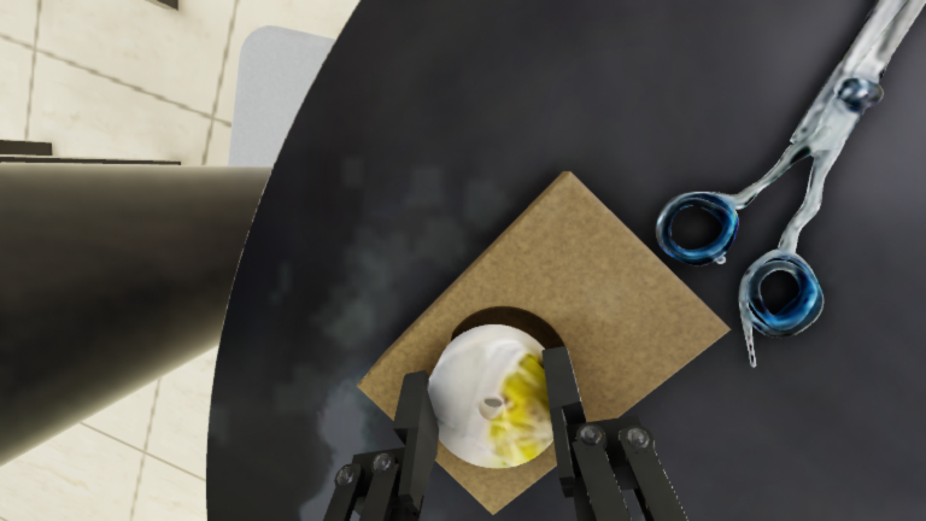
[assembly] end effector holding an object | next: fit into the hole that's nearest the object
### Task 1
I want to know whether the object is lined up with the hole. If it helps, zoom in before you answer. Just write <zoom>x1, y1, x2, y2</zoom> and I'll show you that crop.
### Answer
<zoom>390, 270, 630, 510</zoom>
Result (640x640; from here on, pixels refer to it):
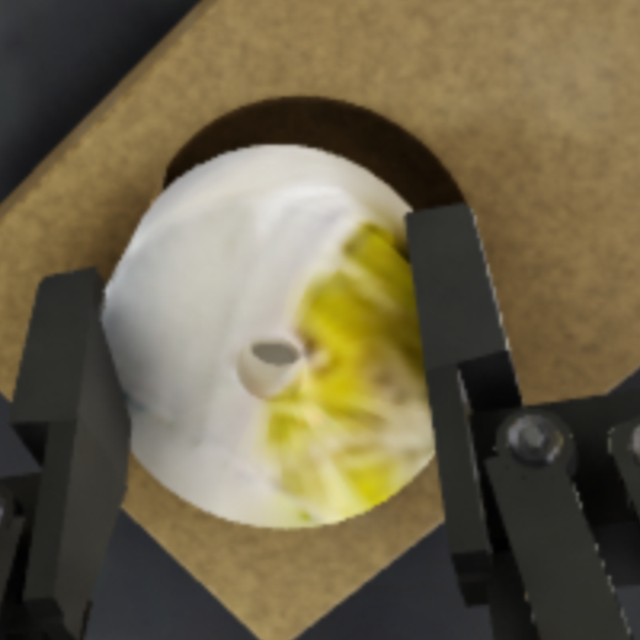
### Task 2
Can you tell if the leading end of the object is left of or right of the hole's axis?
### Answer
left
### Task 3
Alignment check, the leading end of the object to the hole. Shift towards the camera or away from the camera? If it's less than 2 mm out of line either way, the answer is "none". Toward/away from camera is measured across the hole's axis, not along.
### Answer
towards
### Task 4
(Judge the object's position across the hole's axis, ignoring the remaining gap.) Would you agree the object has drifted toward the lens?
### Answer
No
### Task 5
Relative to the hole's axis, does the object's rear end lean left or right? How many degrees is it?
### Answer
0°
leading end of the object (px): [285, 296]
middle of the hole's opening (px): [308, 254]
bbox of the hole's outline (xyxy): [145, 96, 477, 402]
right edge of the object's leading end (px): [448, 329]
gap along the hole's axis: 1.1 mm
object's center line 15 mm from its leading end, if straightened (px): [274, 358]
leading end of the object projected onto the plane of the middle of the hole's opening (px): [286, 292]
